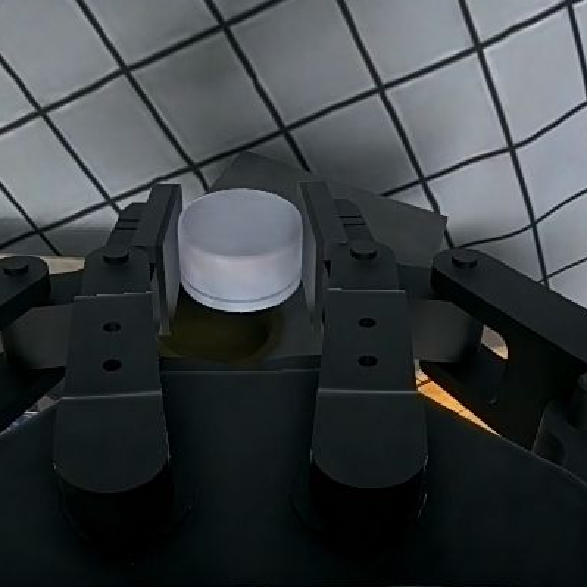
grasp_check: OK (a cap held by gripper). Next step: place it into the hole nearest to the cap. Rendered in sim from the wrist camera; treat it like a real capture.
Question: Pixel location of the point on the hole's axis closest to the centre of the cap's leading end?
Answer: x=215, y=275
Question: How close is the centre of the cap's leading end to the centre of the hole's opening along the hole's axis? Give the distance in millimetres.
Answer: 16 mm
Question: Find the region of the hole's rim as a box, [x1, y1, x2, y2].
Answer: [150, 270, 273, 363]
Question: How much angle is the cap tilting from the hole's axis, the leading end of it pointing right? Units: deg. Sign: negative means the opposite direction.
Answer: 6.7
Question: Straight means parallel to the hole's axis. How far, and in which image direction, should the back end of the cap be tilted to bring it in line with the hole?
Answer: 6.7° to the right
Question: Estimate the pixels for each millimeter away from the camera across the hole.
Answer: 2.8
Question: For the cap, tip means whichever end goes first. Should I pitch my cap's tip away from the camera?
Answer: Yes.
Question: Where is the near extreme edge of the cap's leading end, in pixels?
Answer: x=236, y=312
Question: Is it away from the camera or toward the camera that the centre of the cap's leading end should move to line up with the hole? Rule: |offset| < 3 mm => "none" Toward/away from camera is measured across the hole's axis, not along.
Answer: none
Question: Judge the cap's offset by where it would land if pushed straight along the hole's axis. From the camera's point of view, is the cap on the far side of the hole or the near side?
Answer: The far side
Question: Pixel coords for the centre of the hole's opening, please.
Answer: x=211, y=314
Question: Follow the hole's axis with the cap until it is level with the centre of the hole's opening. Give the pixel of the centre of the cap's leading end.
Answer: x=235, y=311
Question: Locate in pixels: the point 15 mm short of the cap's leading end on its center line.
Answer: x=240, y=224
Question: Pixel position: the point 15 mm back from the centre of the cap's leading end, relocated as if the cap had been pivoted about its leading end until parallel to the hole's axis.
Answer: x=246, y=230
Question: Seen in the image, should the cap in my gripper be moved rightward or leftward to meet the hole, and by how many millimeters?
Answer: Leftward, 6 mm
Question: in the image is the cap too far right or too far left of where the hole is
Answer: too far right
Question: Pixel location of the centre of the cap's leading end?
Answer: x=240, y=272
